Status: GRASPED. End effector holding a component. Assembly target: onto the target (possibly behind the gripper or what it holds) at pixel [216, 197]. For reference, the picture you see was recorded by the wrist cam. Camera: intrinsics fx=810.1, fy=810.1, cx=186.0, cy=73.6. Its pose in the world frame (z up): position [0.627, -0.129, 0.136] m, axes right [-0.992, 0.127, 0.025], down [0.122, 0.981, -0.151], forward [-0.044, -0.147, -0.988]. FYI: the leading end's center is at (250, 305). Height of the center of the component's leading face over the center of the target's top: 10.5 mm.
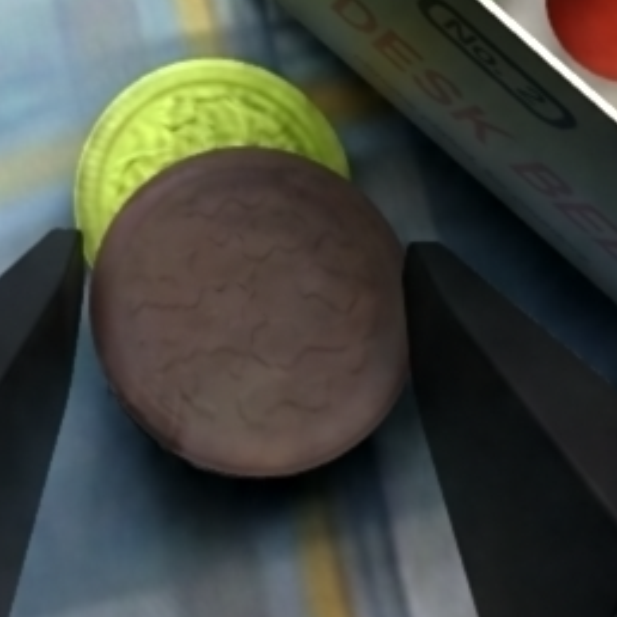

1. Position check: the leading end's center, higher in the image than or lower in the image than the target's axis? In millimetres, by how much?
Lower, 15.2 mm
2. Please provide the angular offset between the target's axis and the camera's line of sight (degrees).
4 degrees
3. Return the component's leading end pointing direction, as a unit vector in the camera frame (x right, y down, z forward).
[0.01, 0.51, 0.86]
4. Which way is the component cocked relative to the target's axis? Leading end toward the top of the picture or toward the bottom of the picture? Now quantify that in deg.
Down, 22 degrees
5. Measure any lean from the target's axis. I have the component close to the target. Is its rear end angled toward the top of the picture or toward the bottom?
Top
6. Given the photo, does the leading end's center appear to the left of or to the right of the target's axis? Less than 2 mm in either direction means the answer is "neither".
Right
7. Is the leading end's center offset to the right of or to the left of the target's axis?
Right
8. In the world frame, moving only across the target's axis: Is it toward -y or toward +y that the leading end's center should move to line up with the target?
-y
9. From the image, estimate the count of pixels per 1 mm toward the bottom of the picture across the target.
6.4
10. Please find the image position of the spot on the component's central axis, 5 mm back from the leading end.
(252, 295)
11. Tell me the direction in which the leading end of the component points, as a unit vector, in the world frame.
[0.02, 0.37, -0.93]
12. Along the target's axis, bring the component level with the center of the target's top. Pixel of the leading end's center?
(243, 296)
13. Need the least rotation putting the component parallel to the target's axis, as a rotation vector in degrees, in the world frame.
[-22, 1, 0]
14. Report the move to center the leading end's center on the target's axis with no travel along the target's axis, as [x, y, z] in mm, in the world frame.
[2.1, -15.6, 0.0]
